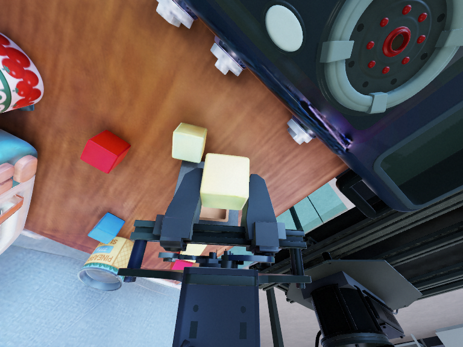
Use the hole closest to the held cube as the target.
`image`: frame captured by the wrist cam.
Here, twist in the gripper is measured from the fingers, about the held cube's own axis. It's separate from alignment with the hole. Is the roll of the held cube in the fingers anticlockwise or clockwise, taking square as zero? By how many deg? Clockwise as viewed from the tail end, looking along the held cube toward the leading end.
clockwise, 2°
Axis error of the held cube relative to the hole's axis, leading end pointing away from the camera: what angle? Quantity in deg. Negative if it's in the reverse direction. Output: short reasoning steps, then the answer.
Leading end at (223, 191)
20 mm back along its center line: (225, 179)
If it were straight, that would be at (225, 179)
The difference has a component of 0.3 px nearer to the camera
At about 1.32 px/mm, that's 0.3 / 1.32 = 0.2 mm
Its tail end leans asin(0.2 / 20) = 1° that way, so its leading end points further from the camera
So: 1
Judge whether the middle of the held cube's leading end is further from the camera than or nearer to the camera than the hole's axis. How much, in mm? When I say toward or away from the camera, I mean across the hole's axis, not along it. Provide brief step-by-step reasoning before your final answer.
Leading end at (223, 191), hole at (210, 201)
Gap along the axis ≈ 38.3 mm
Pushed straight in, it lands at (221, 206)
Its miss has a component of 4.7 px nearer to the camera
Scale that way ≈ 0.99 px/mm
Offset = 4.7 / 0.99 = 4.7 mm
So: nearer, 4.7 mm
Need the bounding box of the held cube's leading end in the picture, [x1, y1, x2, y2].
[202, 172, 243, 211]
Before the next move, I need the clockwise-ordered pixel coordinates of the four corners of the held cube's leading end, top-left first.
(207, 172), (243, 176), (241, 211), (202, 207)
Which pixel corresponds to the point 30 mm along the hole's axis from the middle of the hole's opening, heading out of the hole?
(209, 189)
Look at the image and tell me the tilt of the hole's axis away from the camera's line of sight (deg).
20°
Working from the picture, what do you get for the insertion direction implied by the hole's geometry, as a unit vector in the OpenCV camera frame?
[-0.09, 0.48, 0.87]
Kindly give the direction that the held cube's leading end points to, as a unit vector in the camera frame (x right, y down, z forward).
[-0.09, 0.47, 0.88]
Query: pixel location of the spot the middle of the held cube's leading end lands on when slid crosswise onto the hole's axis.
(209, 184)
